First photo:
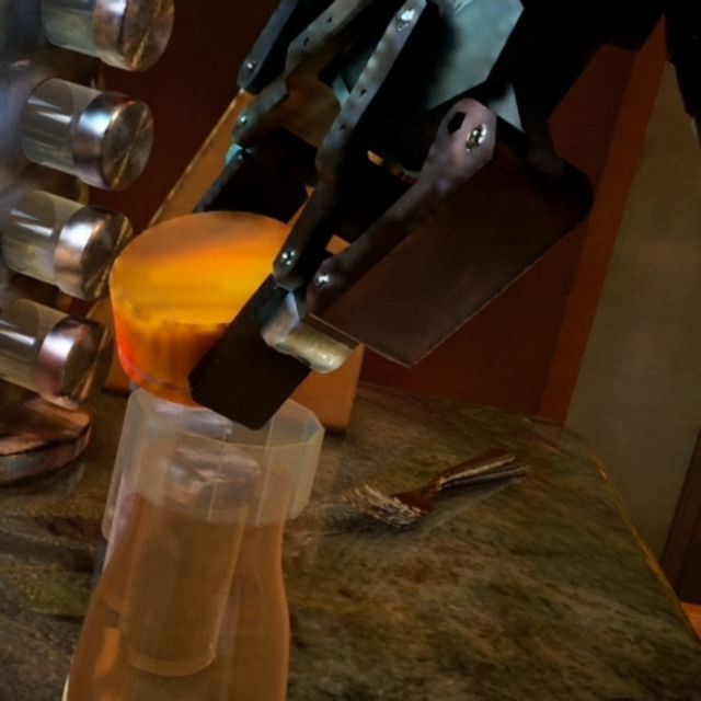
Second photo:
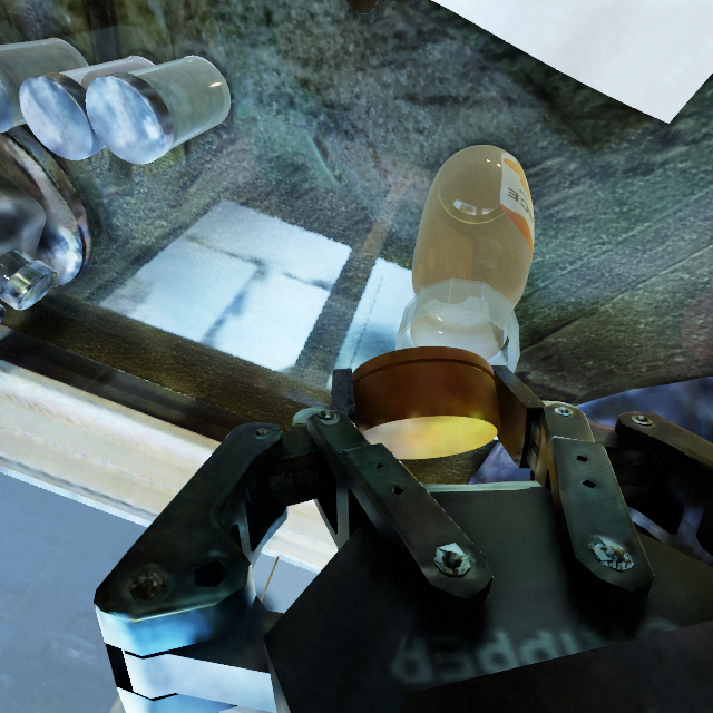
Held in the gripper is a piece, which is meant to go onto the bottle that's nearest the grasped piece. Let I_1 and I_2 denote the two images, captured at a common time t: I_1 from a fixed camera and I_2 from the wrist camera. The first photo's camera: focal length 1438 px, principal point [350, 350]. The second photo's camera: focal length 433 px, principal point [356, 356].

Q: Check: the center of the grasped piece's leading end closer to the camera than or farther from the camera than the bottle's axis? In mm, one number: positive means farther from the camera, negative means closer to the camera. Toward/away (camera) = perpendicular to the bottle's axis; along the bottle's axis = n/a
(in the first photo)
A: 10.8
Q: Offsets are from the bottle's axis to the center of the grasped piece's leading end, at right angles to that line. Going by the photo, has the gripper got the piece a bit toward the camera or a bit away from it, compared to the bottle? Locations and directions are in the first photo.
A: A bit away from the camera, 10.8 mm.
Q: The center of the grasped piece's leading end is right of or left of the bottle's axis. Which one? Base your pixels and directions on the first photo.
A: left
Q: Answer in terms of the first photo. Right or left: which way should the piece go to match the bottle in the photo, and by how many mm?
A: Right, 5.3 mm
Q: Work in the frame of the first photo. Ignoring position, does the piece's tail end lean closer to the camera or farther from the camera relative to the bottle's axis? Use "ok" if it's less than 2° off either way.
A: closer
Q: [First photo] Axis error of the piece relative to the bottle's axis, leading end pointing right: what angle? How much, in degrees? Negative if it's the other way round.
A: 14
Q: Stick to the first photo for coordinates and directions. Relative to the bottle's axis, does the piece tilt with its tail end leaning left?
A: yes
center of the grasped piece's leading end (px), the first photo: [222, 343]
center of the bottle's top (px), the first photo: [230, 410]
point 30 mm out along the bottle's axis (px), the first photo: [254, 296]
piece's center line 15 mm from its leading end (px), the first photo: [217, 294]
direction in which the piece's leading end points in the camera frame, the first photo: [0.03, 0.81, 0.59]
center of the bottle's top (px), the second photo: [454, 357]
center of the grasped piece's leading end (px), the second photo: [419, 380]
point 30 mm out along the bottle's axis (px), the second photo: [447, 414]
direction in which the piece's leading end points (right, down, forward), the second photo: [-0.03, -0.87, 0.49]
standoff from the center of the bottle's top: 13.3 mm
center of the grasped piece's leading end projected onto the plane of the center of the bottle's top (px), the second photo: [423, 357]
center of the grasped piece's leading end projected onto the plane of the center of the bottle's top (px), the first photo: [212, 392]
